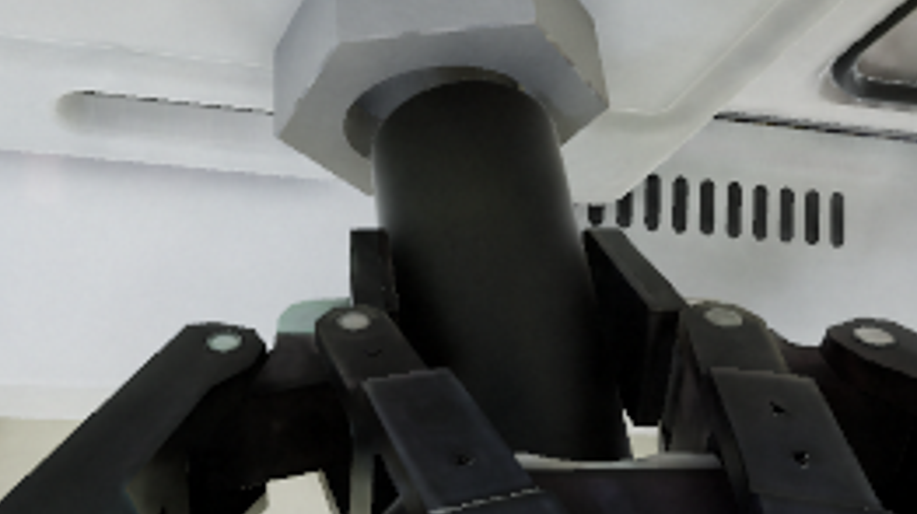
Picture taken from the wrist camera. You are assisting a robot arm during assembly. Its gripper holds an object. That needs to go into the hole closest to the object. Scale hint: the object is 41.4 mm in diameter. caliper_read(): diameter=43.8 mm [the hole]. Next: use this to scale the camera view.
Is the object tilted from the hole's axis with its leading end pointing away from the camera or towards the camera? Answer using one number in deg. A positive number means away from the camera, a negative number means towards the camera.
+16
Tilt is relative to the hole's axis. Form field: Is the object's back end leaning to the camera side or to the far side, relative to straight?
The back end leans 16° to the camera side.
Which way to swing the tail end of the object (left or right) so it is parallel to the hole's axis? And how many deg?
2° left
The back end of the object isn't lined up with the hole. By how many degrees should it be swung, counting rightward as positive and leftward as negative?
-2°
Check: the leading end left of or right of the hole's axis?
right
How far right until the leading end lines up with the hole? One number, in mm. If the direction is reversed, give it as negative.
-4.6
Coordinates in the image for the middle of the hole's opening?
[438, 124]
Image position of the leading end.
[461, 148]
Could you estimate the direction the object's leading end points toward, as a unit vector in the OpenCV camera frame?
[-0.01, -0.75, 0.66]
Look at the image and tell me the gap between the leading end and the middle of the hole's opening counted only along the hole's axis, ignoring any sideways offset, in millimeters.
7.2
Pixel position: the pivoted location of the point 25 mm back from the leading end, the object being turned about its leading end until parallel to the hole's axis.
[472, 250]
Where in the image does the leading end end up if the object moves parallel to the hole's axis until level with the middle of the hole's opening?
[458, 121]
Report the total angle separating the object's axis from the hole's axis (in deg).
16
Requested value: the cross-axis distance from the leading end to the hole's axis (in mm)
4.6
